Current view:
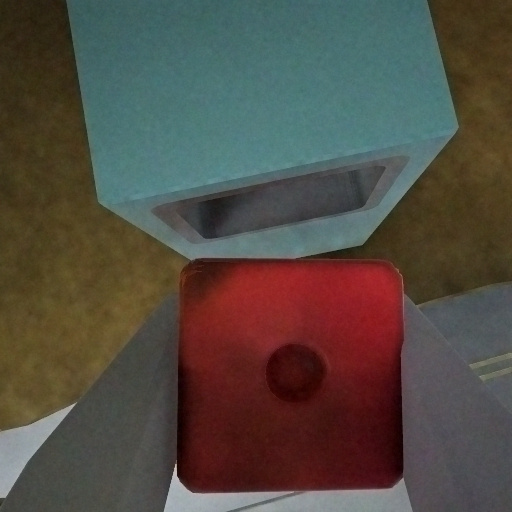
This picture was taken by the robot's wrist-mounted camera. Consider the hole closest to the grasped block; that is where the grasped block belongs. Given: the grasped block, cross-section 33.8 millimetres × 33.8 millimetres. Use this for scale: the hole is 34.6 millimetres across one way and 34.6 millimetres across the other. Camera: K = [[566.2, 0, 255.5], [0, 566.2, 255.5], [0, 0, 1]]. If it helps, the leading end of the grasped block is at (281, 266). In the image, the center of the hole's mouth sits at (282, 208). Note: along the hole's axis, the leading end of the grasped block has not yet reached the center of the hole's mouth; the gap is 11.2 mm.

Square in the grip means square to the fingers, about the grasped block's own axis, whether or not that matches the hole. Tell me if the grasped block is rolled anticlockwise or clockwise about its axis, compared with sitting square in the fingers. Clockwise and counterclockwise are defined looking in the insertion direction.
Clockwise
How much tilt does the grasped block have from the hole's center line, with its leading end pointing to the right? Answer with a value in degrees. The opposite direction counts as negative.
11
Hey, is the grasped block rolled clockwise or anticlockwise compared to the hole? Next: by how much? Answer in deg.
8° clockwise
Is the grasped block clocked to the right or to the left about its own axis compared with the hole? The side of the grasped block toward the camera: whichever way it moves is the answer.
Right
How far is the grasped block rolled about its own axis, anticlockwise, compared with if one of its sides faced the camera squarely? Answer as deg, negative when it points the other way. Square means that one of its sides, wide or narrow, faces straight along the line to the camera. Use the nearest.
-7
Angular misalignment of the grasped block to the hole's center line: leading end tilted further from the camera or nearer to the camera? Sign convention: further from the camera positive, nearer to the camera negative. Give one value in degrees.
-1
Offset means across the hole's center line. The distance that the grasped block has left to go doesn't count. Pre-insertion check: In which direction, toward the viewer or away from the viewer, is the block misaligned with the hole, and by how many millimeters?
Toward the viewer, 5 mm
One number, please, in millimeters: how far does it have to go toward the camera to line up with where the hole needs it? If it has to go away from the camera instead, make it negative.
-5 mm
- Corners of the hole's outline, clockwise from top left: (171, 207), (388, 163), (362, 208), (206, 240)
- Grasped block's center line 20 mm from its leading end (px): (281, 382)
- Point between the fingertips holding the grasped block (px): (285, 336)
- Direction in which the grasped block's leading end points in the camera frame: [0.00, -0.99, 0.11]
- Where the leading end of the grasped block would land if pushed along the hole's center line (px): (268, 205)
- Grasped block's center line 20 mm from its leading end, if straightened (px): (303, 380)
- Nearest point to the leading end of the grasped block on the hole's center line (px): (293, 266)
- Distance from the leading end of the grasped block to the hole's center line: 5 mm
